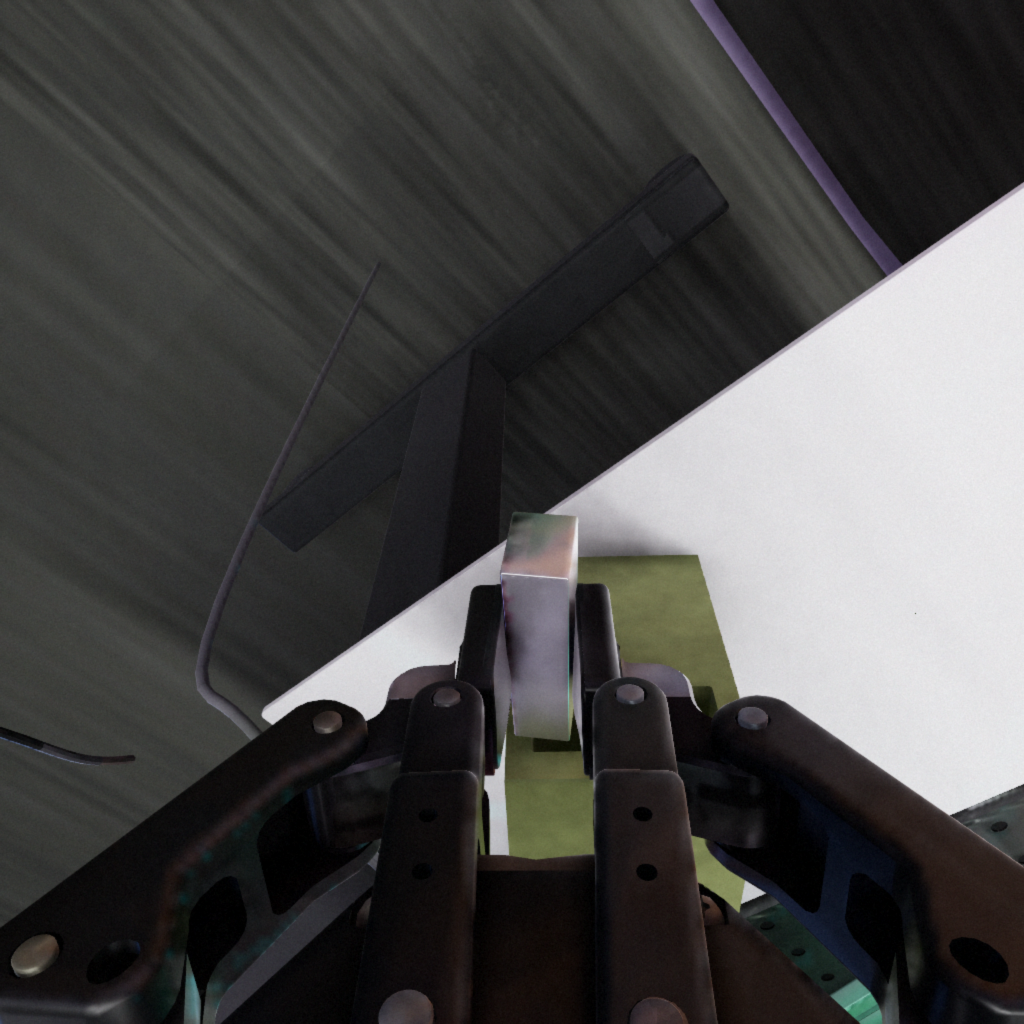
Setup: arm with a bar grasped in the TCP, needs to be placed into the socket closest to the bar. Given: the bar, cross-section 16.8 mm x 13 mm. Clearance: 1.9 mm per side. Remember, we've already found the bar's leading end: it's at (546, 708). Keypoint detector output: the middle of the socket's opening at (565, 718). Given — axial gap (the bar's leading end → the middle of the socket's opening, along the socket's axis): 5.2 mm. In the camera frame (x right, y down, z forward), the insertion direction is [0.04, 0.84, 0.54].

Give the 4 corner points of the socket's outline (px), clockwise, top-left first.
(531, 688), (597, 687), (603, 751), (531, 752)
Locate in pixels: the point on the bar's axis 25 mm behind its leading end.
(543, 646)
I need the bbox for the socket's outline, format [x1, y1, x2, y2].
[531, 687, 603, 752]
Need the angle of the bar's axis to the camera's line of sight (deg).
31.3
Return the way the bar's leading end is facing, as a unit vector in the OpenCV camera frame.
[0.05, 0.70, 0.71]
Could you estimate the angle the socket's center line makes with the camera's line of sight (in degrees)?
43.5
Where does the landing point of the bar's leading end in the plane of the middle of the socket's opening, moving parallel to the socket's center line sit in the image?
(546, 723)
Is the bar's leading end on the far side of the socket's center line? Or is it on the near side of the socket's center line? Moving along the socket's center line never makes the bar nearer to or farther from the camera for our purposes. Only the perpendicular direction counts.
near side
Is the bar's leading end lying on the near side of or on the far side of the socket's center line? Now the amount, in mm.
1.8 mm to the near side
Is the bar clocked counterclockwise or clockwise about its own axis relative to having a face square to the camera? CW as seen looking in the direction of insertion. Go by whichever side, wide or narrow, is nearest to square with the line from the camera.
clockwise
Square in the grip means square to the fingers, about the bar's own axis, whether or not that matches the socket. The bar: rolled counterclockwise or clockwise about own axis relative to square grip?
clockwise
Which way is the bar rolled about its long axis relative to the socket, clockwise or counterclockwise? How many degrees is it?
8.5° clockwise
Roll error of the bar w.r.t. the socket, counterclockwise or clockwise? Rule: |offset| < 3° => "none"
clockwise
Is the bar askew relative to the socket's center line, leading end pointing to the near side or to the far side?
far side
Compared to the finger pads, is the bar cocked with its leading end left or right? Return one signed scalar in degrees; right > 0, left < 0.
-0.1
